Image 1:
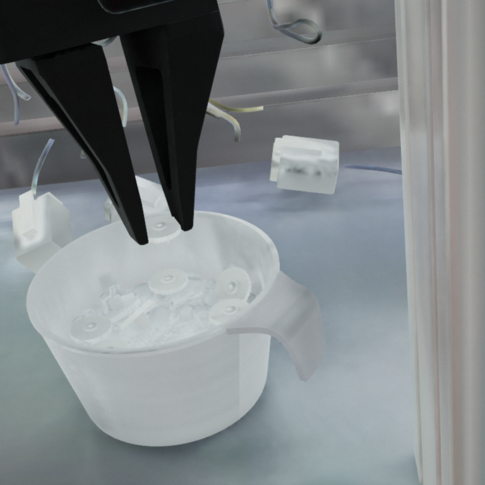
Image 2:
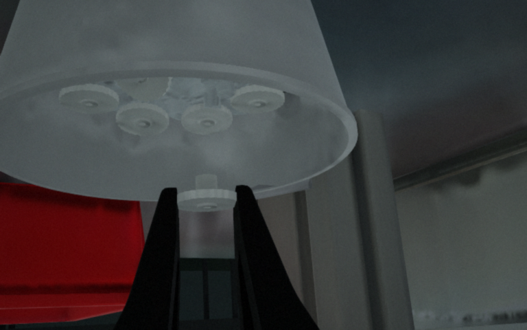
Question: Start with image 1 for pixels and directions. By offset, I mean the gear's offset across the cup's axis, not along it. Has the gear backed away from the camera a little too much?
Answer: Yes
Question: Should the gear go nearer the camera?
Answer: Yes
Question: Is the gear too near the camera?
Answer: No
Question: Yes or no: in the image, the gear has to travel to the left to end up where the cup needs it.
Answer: Yes
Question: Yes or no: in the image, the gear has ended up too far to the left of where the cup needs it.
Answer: No
